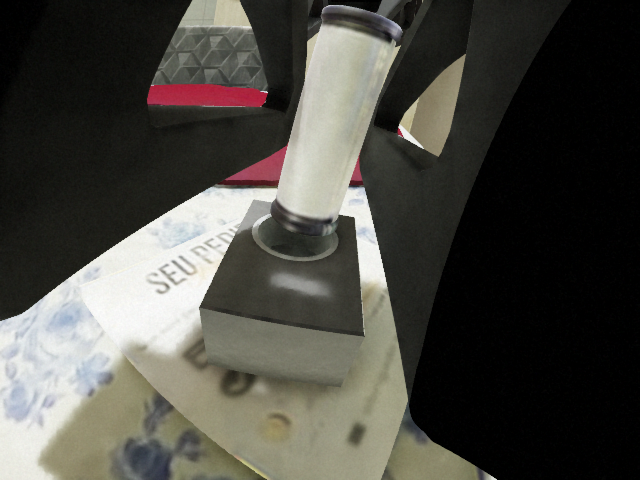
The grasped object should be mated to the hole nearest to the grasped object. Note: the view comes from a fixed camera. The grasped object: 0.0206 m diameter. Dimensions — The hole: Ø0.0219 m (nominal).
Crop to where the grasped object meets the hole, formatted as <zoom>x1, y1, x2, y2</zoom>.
<zoom>130, 0, 500, 370</zoom>
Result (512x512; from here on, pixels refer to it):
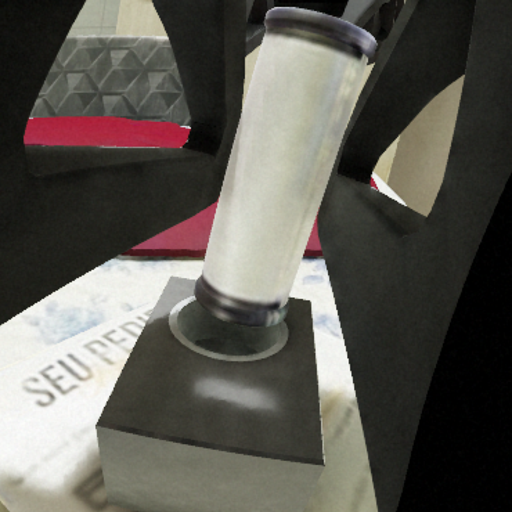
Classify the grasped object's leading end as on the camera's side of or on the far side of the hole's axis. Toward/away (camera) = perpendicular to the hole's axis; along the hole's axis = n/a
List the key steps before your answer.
Bottom at (240, 302), hole at (229, 323)
Gap along the axis ≈ 2.4 mm
Pushed straight in, it lands at (238, 311)
Its miss has a component of 12.9 px away from the camera
Scale that way ≈ 2.47 px/mm
Offset = 12.9 / 2.47 = 5.2 mm
Final answer: Far side
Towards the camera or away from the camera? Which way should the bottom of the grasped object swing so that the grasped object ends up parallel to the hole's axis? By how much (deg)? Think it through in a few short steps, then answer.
If it were straight, the grasped object would be seen about 60° from end-on
It's seen about 63° from end-on
Its tail end leans 63 - 60 = 3° away from the camera, so its bottom points towards the camera
Final answer: 3° away
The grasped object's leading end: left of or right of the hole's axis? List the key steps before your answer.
Bottom at (240, 302), hole at (229, 323)
Gap along the axis ≈ 2.4 mm
Pushed straight in, it lands at (238, 311)
Its miss has a component of 7.5 px right
Scale that way ≈ 4.66 px/mm
Offset = 7.5 / 4.66 = 1.6 mm
Final answer: Right
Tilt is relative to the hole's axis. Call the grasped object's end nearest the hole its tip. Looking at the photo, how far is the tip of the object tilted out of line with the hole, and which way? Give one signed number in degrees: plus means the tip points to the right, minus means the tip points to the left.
-5°
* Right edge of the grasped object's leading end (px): (286, 313)
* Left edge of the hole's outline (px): (177, 314)
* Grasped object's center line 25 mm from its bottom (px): (271, 192)
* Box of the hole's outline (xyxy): [176, 296, 280, 355]
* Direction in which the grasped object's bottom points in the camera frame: [-0.27, 0.82, 0.50]
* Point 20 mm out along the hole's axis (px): (243, 234)
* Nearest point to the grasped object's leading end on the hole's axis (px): (230, 313)
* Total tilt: 6°
